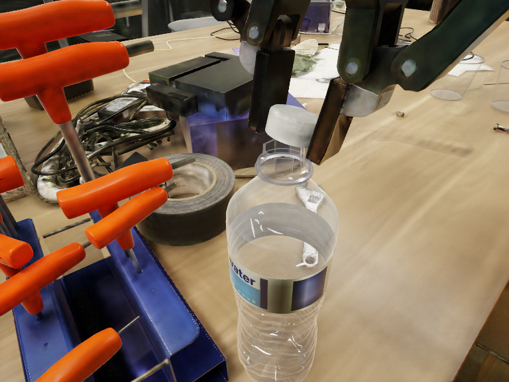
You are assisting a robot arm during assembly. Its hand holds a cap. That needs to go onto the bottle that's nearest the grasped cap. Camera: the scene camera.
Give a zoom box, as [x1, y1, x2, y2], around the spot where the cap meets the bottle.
[220, 90, 330, 200]
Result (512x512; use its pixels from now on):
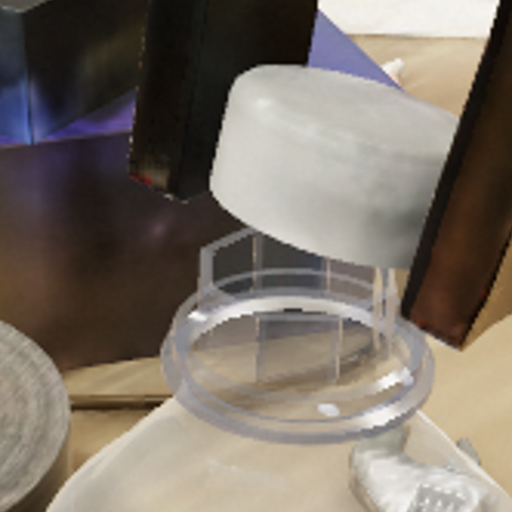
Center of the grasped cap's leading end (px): [334, 213]
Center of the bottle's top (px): [297, 269]
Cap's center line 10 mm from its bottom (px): [363, 120]
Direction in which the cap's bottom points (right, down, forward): [-0.24, 0.85, 0.48]
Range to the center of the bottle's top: 16.7 cm
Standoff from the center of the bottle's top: 6.3 mm
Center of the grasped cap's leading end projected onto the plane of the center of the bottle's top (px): [330, 267]
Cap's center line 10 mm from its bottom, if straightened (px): [341, 122]
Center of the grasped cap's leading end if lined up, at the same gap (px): [301, 215]

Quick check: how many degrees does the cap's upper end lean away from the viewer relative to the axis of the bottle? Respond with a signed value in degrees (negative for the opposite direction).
9

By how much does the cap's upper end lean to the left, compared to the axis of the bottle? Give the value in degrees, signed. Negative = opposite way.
-13

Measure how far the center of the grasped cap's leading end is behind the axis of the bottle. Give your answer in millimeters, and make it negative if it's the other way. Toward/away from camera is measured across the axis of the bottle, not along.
1.0
